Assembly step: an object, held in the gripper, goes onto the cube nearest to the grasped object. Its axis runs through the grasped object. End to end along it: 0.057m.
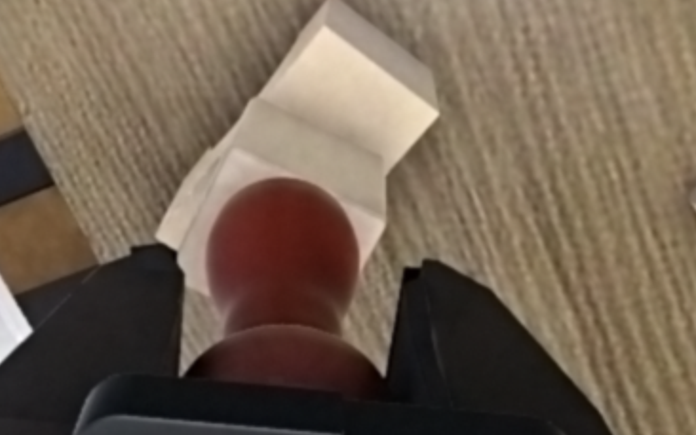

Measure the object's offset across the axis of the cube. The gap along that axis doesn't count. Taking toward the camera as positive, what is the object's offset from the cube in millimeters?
4.5 mm
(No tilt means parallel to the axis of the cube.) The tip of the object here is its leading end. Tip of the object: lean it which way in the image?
Right
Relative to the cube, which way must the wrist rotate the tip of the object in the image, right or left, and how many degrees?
Right, 6 degrees
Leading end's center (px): [282, 239]
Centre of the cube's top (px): [275, 252]
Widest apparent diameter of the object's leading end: 142 px
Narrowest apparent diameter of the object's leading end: 126 px
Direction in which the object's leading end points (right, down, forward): [-0.01, -0.31, 0.95]
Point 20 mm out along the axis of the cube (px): [260, 318]
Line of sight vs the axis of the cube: 30°
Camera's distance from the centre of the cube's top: 14.9 cm
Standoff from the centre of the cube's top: 3.1 mm
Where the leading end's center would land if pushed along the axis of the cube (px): [284, 231]
